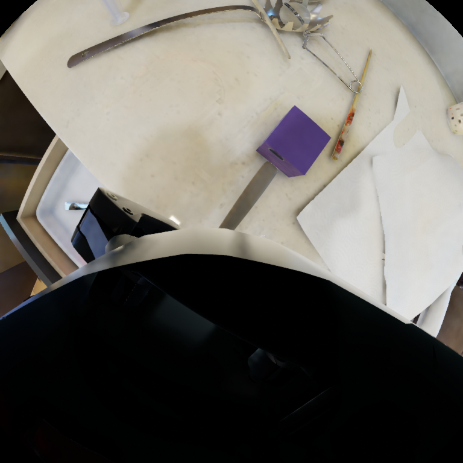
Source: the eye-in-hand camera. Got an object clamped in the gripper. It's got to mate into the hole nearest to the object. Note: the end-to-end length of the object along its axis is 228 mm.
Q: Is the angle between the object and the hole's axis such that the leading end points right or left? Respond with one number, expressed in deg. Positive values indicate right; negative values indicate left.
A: -1
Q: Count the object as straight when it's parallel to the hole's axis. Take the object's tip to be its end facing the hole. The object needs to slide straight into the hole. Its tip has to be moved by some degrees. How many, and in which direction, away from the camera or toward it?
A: 11 degrees, toward the camera.
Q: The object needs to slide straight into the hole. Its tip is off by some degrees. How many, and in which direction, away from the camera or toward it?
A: 11 degrees, away from the camera.
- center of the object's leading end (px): (272, 165)
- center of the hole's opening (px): (276, 154)
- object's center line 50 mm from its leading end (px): (240, 209)
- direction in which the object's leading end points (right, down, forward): [0.58, -0.81, 0.09]
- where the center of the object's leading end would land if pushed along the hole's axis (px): (279, 156)
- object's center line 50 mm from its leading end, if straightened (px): (238, 209)
